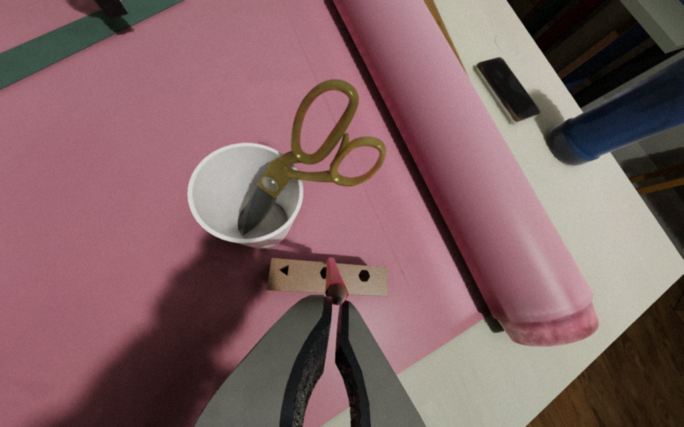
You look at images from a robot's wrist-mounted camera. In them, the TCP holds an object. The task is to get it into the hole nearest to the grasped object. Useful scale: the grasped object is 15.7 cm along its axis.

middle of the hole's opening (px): (326, 272)
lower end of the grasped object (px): (330, 261)
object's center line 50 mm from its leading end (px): (331, 266)
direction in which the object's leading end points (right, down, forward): [-0.07, 0.14, 0.99]
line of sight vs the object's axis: 5°
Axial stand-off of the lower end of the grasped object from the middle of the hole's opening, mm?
Unclear from nearly end-on: probably 0 to 13 mm. A side view would settle it.
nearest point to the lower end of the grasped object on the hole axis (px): (326, 272)
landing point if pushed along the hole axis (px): (330, 261)
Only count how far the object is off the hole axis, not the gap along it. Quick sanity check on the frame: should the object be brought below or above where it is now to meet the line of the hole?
Below
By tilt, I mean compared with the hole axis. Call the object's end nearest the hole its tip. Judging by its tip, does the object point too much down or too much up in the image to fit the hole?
up
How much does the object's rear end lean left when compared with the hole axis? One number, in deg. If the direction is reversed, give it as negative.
9
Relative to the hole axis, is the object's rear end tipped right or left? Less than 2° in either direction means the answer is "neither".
left
